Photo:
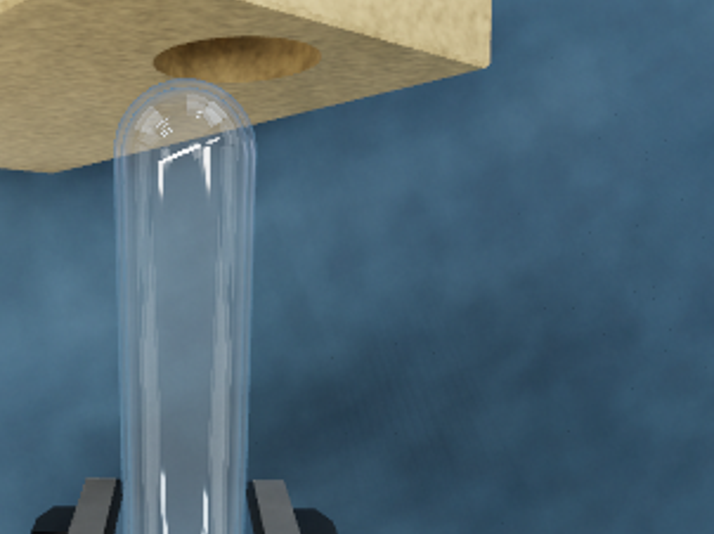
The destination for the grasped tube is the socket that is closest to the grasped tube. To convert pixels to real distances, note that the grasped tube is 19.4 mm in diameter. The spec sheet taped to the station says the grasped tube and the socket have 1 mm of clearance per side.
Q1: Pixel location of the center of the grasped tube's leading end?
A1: (184, 78)
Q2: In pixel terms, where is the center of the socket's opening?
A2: (236, 61)
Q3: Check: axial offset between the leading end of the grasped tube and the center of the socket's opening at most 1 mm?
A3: Yes
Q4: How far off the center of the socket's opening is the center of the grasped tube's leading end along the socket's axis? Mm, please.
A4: 0.9 mm
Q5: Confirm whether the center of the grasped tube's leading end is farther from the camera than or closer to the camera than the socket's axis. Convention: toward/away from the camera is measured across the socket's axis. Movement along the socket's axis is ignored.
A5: Farther
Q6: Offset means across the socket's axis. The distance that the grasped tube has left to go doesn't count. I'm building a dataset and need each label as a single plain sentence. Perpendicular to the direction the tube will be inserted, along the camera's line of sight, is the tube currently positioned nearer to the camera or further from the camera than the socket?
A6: It is positioned further from the camera.
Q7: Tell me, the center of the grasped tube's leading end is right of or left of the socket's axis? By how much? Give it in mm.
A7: 6.7 mm left
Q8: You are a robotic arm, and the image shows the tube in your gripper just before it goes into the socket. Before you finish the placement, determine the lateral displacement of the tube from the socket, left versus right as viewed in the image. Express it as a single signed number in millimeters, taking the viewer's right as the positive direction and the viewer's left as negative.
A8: -6.7 mm
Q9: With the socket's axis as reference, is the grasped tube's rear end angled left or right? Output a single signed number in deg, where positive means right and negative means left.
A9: -1
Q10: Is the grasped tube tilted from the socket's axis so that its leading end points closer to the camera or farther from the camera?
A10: Closer
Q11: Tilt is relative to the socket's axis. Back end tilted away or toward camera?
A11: away
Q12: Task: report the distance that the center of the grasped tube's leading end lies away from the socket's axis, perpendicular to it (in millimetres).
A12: 7.7
